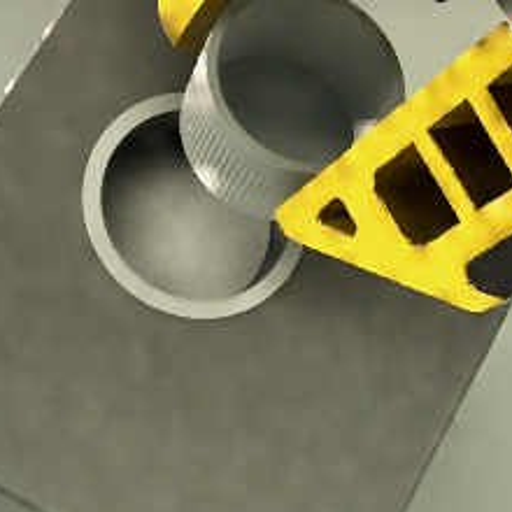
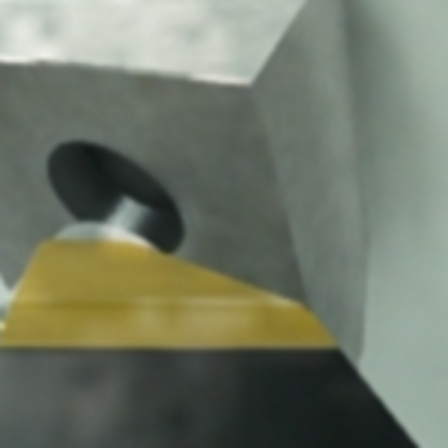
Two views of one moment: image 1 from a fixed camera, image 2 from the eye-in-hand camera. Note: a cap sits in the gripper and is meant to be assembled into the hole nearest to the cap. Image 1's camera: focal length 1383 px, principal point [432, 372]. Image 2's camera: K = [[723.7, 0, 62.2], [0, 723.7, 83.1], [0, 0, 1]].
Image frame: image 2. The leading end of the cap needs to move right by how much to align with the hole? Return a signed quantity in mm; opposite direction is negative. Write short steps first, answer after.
Leading end at [123, 280], hole at [112, 201]
Gap along the axis ≈ 14.2 mm
Pushed straight in, it lands at [162, 220]
Its miss has a component of 51.9 px right
Scale that way ≈ 5.54 px/mm
Offset = 51.9 / 5.54 = 9.4 mm
Answer: -9.4

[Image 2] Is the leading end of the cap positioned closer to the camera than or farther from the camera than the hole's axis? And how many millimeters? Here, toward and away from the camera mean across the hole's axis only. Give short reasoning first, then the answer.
Image 2: leading end at [123, 280], hole at [112, 201]
Image 1: leading end at [271, 135], hole at [199, 204]
Let g be the gap along the axis, d the offset away from image 2's camera, and s the offset to the right in image 2
s ≈ 9.4 mm
In image 2 it looks 9.7 mm out along the axis: 0.86 g + 0.51 d - 0.02 s = 9.7
In image 1 it looks -0.9 mm across the axis (down is positive): 0.94 d + 0.35 s = -0.9
Solving: g = 14.1 mm, d = -4.5 mm
Answer: Closer, 4.5 mm

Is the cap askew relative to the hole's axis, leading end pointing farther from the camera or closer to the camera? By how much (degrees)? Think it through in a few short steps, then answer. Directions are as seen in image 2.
If it were straight, the cap would be seen about 64° from end-on
It's seen about 55° from end-on
Its tail end leans 64 - 55 = 9° closer to the camera, so its leading end points farther from the camera
Answer: Farther, 9°
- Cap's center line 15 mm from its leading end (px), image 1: [298, 92]
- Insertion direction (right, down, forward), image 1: [-0.41, 0.10, 0.91]
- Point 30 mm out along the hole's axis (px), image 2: [19, 330]
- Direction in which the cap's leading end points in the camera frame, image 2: [0.50, -0.51, 0.69]
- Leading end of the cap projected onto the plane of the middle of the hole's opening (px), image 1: [243, 159]

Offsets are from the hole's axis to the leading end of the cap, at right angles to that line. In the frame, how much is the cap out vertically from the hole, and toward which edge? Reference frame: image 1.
7.7 mm, toward the top edge

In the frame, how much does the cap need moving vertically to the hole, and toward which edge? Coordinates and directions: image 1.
7.7 mm, toward the bottom edge
